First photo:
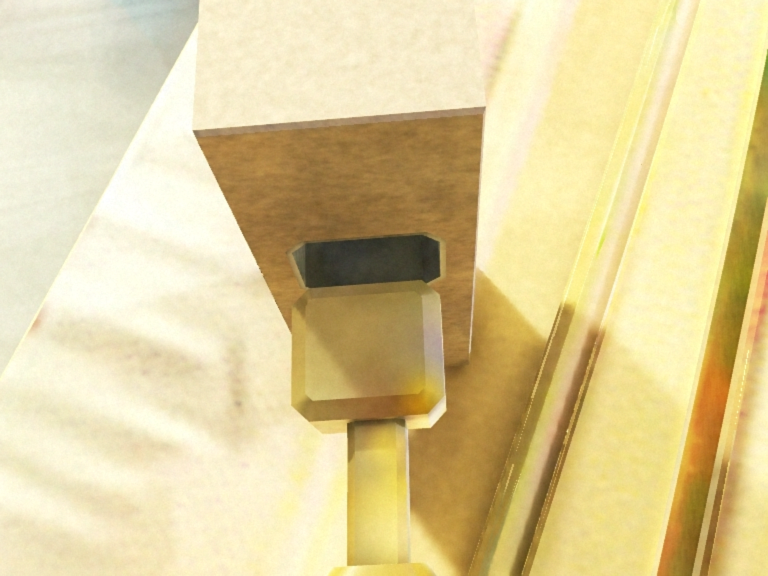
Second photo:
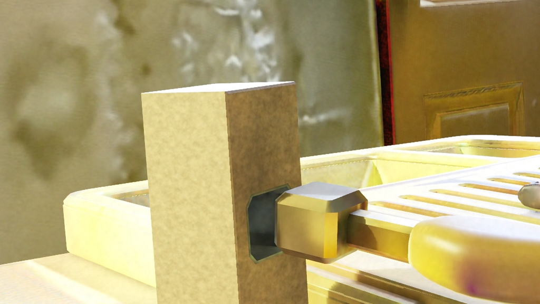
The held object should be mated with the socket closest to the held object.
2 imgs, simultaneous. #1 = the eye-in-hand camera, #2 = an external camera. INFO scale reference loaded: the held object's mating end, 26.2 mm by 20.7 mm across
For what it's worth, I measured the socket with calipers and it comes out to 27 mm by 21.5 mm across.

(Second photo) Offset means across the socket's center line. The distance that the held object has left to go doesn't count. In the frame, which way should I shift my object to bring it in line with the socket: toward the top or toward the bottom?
bottom
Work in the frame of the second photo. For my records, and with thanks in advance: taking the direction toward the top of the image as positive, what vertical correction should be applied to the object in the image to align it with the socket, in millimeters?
-3 mm
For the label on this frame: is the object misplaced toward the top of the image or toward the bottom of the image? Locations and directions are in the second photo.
Top
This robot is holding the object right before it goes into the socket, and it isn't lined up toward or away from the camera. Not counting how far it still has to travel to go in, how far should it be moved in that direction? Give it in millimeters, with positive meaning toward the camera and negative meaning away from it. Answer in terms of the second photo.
-1 mm
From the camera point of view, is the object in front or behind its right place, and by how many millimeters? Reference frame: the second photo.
In front, 1 mm
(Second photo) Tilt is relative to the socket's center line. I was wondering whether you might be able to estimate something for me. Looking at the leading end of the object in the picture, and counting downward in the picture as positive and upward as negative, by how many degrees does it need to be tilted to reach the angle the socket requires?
+6°
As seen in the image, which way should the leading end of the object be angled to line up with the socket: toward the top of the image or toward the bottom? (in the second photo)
bottom
